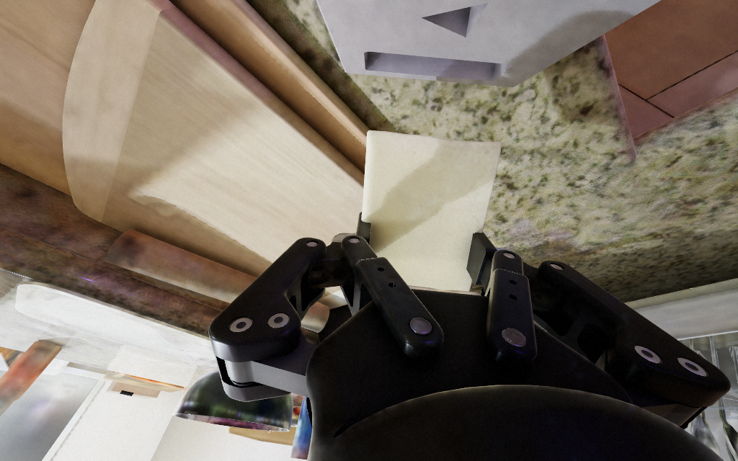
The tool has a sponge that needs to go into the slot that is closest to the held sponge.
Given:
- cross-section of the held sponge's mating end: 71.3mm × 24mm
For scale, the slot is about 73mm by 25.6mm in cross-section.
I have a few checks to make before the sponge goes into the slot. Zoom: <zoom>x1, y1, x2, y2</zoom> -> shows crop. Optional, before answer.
<zoom>290, 0, 670, 380</zoom>
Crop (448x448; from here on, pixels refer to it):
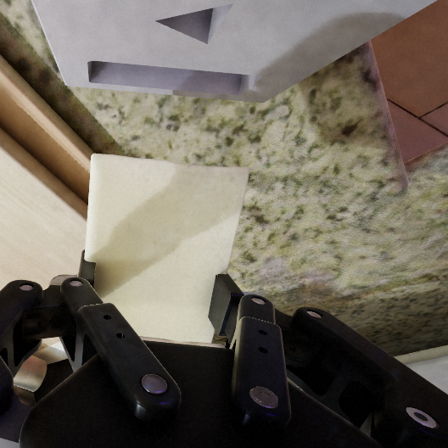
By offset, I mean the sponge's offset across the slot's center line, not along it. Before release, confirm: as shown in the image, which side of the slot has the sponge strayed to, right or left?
Right
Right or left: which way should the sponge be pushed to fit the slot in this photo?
It should be pushed to the left.
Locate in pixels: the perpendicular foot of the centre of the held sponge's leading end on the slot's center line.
[157, 161]
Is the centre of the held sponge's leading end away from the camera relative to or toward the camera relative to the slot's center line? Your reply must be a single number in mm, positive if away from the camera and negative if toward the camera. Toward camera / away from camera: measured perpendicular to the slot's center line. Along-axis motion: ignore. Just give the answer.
-0.4
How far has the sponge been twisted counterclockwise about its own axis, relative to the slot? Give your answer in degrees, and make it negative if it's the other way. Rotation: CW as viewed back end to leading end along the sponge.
-1
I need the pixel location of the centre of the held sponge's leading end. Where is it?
[166, 161]
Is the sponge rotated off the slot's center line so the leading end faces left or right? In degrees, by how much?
0°
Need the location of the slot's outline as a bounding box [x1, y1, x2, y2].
[85, 60, 266, 95]
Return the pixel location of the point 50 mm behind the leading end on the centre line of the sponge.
[151, 264]
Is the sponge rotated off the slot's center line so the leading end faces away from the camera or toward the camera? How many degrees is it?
toward, 1°
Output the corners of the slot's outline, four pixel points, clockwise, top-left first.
[85, 60], [266, 75], [239, 95], [89, 82]
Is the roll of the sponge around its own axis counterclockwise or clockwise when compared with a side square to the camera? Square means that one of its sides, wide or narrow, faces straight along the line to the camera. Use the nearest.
clockwise
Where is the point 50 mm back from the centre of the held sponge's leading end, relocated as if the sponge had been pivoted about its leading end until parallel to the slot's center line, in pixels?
[151, 265]
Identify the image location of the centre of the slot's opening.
[168, 79]
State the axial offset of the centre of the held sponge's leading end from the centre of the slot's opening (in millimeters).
34.4 mm
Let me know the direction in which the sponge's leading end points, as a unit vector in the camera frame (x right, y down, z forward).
[0.09, -0.96, -0.27]
